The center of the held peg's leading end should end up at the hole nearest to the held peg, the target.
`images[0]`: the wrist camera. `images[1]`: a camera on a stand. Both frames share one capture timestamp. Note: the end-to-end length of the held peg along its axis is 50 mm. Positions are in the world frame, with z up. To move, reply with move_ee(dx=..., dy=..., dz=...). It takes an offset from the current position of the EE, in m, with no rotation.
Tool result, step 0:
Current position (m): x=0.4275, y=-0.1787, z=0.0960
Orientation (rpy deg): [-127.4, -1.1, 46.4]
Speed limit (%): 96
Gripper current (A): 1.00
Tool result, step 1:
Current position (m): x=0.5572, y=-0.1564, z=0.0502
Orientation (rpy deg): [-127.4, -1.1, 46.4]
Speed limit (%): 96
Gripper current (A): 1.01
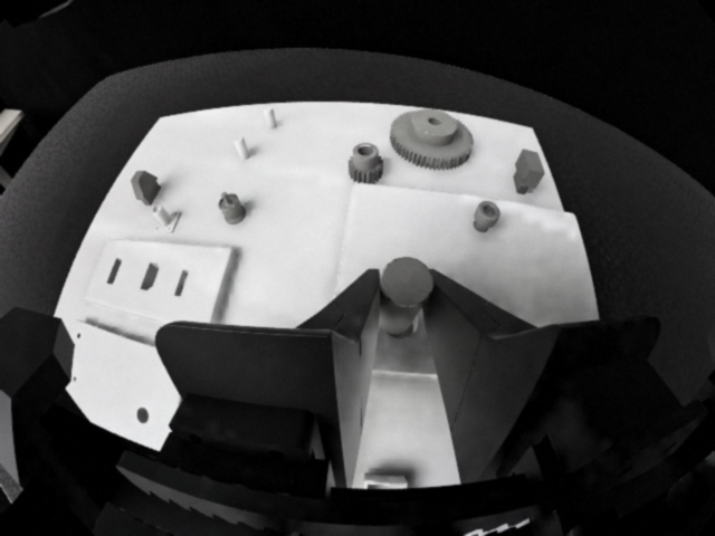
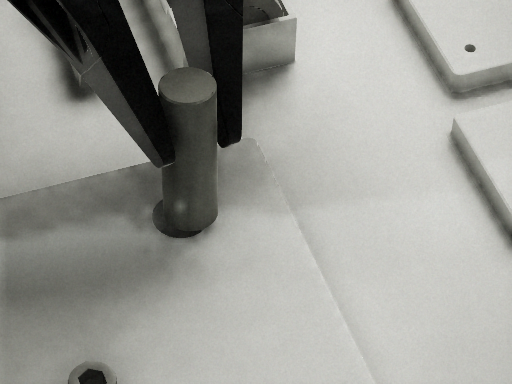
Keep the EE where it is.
move_ee(dx=0.0000, dy=0.0000, dz=0.0000)
